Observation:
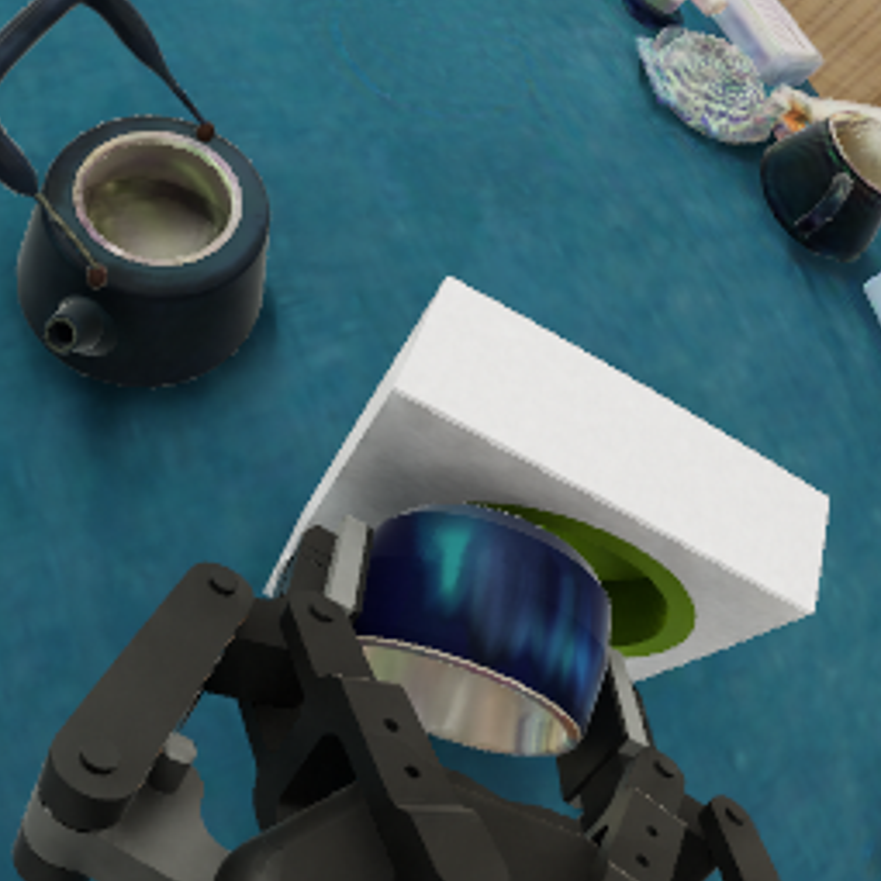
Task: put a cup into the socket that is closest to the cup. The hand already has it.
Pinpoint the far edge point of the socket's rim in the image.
(527, 633)
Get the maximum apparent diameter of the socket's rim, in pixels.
251 px
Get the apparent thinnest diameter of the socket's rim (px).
107 px
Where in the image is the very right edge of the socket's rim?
(663, 628)
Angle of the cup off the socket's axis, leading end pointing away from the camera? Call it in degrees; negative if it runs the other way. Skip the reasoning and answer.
0
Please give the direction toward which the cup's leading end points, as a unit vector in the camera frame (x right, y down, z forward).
[0.32, -0.81, 0.50]
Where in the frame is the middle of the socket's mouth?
(545, 589)
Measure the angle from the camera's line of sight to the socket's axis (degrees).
65°
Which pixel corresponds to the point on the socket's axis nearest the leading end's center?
(538, 613)
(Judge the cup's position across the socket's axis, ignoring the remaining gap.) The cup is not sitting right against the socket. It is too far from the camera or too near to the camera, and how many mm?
Too near to the camera, by 21.4 mm.
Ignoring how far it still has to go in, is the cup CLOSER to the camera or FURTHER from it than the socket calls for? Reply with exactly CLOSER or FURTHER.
CLOSER
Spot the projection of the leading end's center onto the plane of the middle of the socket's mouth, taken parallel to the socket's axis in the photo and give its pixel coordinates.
(504, 535)
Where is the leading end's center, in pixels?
(495, 561)
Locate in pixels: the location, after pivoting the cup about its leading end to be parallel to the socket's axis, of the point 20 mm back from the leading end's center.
(468, 636)
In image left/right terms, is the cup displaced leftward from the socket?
Yes
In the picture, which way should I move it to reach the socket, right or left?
right
